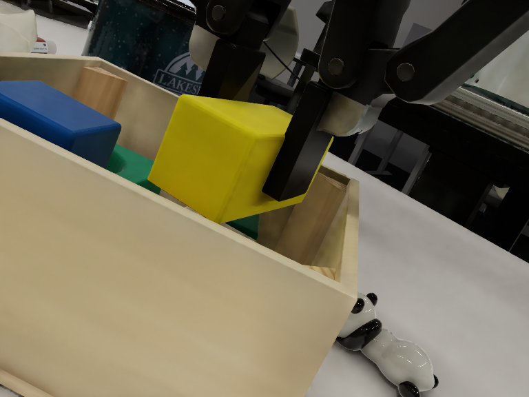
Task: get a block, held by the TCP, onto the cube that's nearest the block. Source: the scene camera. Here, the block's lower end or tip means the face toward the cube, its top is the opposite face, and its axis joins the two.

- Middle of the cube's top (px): (208, 230)
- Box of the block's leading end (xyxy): [144, 168, 302, 226]
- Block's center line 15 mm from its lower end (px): (248, 153)
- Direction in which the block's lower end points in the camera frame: [-0.38, 0.87, 0.31]
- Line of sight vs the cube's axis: 68.7°
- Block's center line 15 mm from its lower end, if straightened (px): (249, 153)
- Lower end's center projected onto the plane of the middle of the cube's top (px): (213, 235)
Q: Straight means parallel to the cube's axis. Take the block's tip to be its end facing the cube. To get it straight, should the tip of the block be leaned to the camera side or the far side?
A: Lean it 1.8° to the camera side.
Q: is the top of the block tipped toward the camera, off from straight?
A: yes
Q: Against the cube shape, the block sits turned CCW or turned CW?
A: CW
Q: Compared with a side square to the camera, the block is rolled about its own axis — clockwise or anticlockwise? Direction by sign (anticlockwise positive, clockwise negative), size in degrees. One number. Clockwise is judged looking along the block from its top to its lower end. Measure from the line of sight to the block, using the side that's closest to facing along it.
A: -26.2
